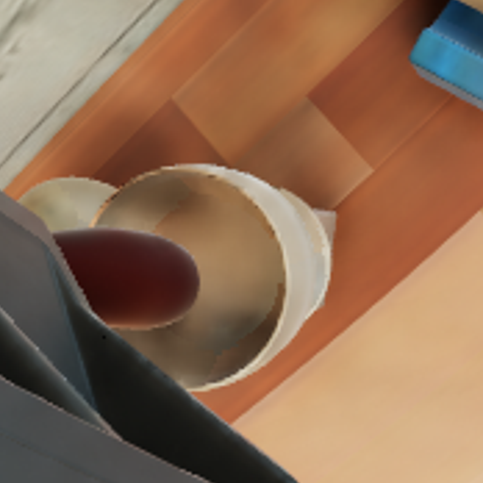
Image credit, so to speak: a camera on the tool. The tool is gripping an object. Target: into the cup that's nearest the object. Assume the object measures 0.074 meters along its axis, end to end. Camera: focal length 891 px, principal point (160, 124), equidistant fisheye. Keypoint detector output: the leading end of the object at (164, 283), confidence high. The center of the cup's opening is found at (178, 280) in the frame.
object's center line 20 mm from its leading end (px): (111, 277)
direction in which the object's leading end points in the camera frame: [0.49, 0.20, 0.85]
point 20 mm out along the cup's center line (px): (139, 290)
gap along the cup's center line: 2.5 mm
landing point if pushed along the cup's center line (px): (168, 281)

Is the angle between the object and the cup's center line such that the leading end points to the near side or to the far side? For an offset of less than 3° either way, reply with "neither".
near side

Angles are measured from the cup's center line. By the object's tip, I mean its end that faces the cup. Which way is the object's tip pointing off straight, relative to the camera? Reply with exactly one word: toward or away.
toward

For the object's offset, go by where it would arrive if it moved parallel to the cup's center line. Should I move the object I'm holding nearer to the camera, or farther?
I should move it nearer.

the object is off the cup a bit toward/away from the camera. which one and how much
away, 2.2 mm
